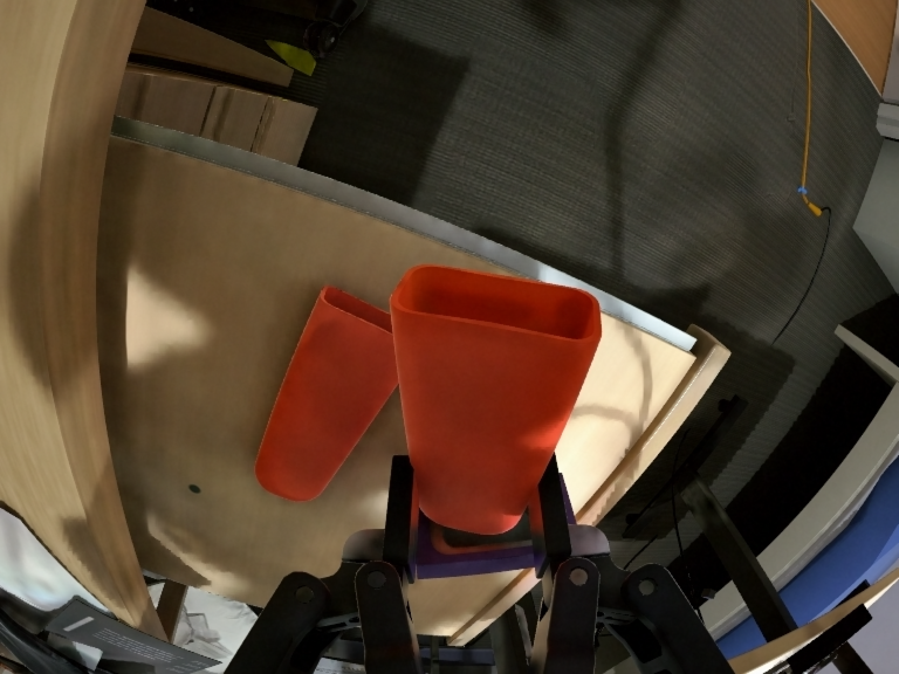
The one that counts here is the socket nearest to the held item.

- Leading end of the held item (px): x=467, y=515
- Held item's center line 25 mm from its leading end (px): x=472, y=484
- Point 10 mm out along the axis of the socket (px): x=493, y=510
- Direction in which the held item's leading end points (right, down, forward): [-0.03, 0.76, 0.65]
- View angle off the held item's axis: 26°
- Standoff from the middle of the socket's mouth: 2.9 mm
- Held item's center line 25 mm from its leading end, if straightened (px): x=473, y=485
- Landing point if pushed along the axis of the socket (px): x=467, y=518
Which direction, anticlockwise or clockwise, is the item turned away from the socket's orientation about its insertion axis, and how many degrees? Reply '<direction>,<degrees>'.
clockwise,19
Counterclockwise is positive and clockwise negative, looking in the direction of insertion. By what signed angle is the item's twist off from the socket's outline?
-19°
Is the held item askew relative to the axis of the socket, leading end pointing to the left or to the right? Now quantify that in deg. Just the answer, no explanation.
Right, 1°
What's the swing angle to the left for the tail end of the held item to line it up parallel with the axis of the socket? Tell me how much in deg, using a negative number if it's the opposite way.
-1
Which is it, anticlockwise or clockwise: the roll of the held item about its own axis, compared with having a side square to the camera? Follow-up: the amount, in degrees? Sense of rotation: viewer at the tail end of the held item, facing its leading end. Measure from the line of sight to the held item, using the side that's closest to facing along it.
Clockwise, 5°
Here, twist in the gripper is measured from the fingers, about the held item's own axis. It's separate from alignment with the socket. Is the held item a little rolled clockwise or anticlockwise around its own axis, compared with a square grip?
Clockwise
